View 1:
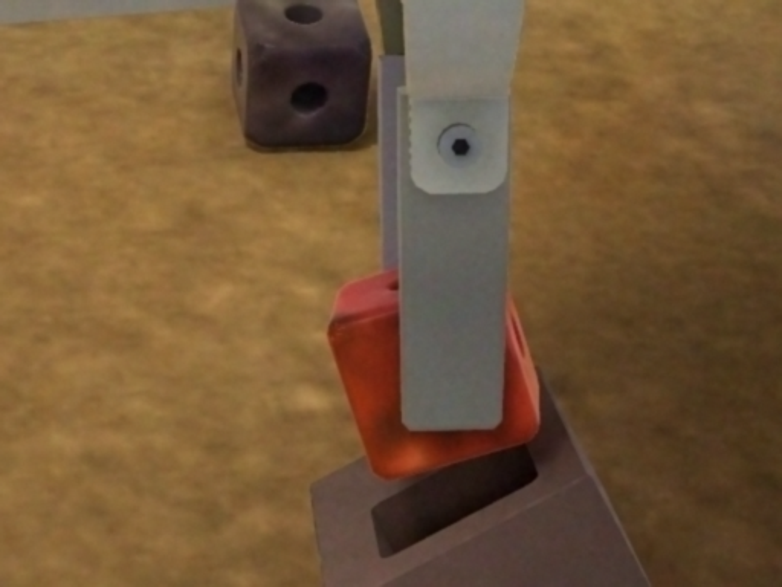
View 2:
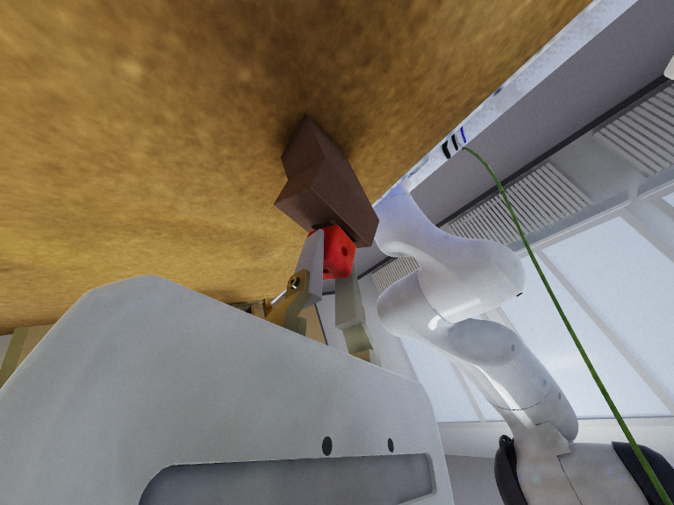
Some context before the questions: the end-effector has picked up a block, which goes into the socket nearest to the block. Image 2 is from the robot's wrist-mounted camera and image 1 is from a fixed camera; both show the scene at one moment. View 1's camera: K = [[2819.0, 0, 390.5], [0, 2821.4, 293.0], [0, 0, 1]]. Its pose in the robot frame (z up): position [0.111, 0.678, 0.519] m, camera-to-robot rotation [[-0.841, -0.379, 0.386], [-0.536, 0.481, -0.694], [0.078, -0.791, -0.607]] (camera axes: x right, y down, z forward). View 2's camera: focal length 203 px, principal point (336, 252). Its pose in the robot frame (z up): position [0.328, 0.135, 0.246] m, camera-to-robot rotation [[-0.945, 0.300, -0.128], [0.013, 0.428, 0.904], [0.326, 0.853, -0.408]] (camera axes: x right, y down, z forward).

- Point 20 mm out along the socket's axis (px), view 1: (405, 407)

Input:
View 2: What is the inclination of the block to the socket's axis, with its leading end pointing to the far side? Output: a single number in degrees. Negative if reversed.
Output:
+9
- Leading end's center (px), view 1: (461, 439)
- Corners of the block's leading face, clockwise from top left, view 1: (386, 437), (541, 392), (541, 441), (377, 488)
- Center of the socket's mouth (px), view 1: (452, 493)
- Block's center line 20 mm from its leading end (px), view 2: (327, 256)
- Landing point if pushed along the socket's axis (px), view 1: (480, 474)

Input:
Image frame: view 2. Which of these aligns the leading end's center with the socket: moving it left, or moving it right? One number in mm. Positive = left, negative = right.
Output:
+1.7

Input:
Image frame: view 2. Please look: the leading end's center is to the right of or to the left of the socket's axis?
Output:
Right
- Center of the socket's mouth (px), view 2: (333, 233)

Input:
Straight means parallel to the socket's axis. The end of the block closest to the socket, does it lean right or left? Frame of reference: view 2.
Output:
It leans left.

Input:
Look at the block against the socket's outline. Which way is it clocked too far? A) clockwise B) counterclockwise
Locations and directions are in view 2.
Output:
A

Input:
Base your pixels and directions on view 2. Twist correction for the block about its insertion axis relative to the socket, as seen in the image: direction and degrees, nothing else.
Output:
counterclockwise 7°
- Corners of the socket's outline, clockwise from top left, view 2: (309, 225), (333, 219), (357, 241), (332, 245)

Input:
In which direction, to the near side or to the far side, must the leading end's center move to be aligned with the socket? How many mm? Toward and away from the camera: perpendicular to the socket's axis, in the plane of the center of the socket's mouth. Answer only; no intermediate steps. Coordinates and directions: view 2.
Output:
6.8 mm to the far side
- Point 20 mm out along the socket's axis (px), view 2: (325, 251)
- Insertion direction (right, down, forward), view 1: [0.46, 0.85, 0.23]
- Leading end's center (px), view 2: (333, 238)
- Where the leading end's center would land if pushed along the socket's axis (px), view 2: (336, 231)

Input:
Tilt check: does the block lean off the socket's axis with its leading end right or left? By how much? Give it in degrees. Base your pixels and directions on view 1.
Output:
10° left
